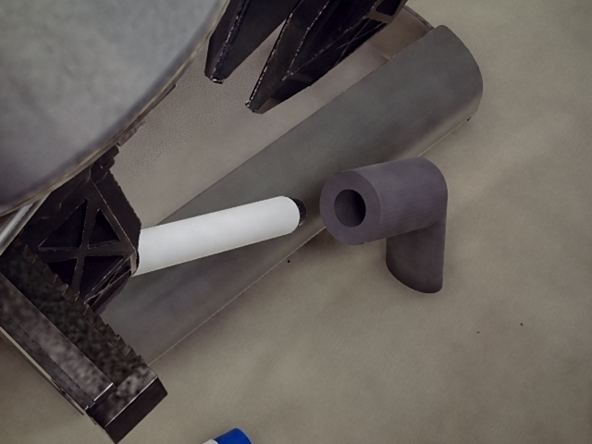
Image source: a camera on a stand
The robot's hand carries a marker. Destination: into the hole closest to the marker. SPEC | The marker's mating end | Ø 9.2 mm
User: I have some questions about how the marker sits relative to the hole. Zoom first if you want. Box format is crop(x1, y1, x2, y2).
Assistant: crop(180, 40, 420, 280)
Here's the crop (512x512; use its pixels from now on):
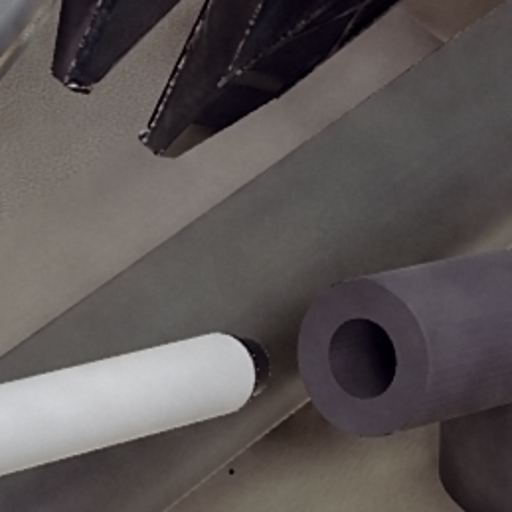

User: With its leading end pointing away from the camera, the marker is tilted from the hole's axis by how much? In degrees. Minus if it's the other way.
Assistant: +5

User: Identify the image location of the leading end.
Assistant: (245, 366)

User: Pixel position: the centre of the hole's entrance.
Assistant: (362, 358)

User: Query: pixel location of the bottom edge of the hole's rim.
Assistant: (371, 398)

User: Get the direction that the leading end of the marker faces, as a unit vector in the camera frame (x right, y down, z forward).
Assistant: [0.52, -0.14, 0.84]

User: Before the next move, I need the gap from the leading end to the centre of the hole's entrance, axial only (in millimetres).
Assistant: 23.4 mm

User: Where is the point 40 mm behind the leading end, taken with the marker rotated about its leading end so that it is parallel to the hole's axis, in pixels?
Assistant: (24, 417)

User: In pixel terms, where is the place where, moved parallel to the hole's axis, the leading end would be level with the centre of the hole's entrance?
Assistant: (360, 340)

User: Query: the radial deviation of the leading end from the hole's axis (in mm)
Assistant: 2.2 mm
